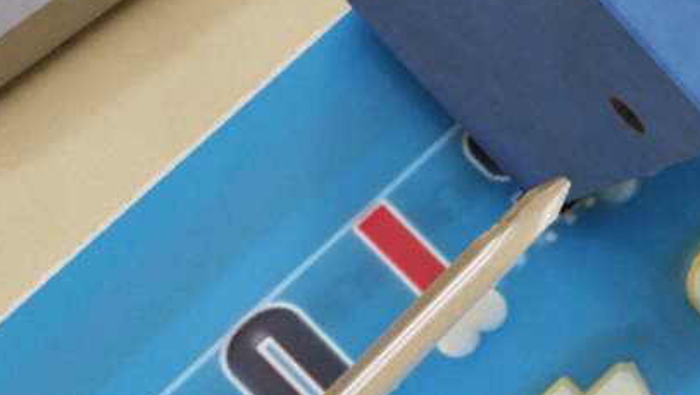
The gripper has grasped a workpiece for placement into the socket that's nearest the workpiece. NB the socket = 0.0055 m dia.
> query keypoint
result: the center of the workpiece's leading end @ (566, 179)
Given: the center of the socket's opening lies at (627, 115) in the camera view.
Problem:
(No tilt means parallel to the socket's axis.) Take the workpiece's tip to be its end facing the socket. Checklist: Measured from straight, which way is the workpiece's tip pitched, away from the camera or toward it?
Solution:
The tip is pitched 6° toward the camera.

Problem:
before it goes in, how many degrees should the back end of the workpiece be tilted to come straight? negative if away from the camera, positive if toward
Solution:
+6°

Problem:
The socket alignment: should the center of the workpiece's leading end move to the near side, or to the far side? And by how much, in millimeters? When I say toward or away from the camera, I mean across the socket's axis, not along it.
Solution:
far side, 4 mm

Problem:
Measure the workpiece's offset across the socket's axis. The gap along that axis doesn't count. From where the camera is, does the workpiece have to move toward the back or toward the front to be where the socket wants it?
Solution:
back
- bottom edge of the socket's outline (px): (644, 133)
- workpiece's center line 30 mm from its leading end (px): (364, 384)
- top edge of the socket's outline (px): (609, 96)
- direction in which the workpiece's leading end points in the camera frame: [0.69, -0.71, 0.10]
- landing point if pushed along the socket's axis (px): (637, 112)
